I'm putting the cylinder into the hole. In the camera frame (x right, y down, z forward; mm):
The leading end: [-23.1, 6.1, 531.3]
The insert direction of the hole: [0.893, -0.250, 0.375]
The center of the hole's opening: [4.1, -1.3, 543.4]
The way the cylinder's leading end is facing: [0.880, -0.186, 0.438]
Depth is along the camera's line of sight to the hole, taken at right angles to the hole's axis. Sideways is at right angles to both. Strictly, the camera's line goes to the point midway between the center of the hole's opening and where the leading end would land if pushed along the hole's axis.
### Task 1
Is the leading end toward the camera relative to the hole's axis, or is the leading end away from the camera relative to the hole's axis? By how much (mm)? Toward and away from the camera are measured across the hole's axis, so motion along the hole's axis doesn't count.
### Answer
toward, 0.6 mm

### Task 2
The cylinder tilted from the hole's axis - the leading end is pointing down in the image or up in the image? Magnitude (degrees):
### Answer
down, 3°

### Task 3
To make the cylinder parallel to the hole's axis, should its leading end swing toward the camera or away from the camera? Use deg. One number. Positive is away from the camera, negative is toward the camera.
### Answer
-4
